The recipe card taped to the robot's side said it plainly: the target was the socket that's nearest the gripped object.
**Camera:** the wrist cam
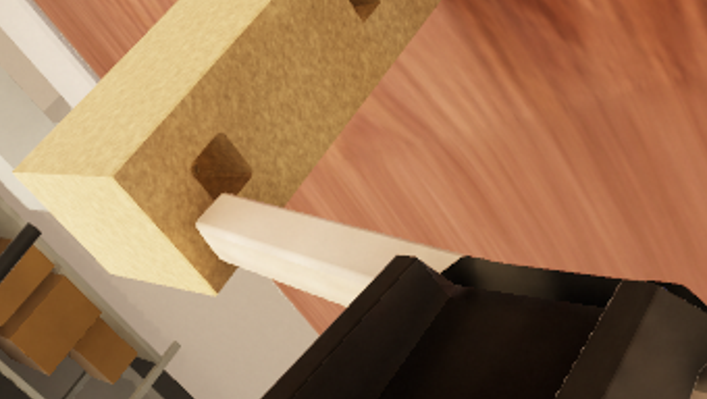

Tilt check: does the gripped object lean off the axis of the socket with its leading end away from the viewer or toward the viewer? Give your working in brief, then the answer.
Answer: If it were straight, the gripped object would be seen about 36° from end-on
It's seen about 35° from end-on
Its tail end leans 36 - 35 = 1° toward the viewer, so its leading end points away from the viewer
Answer: away
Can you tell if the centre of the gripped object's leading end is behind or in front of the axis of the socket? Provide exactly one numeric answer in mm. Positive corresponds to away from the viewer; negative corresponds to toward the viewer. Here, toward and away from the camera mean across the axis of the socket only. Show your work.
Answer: Leading end at [221, 225], socket at [222, 170]
Gap along the axis ≈ 2.1 mm
Pushed straight in, it lands at [212, 224]
Its miss has a component of 5.9 px toward the viewer
Scale that way ≈ 6.03 px/mm
Offset = 5.9 / 6.03 = 1.0 mm
Answer: -1.0
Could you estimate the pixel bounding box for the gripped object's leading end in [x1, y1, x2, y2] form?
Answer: [189, 188, 251, 261]
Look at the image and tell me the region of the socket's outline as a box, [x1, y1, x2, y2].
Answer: [187, 129, 255, 212]
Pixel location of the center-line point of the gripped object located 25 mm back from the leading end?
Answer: [343, 267]
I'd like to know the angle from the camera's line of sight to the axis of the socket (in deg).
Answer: 36
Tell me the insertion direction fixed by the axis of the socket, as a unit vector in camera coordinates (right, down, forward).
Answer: [-0.66, -0.03, 0.75]
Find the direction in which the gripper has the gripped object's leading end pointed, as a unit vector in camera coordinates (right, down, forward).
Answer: [-0.62, -0.15, 0.77]
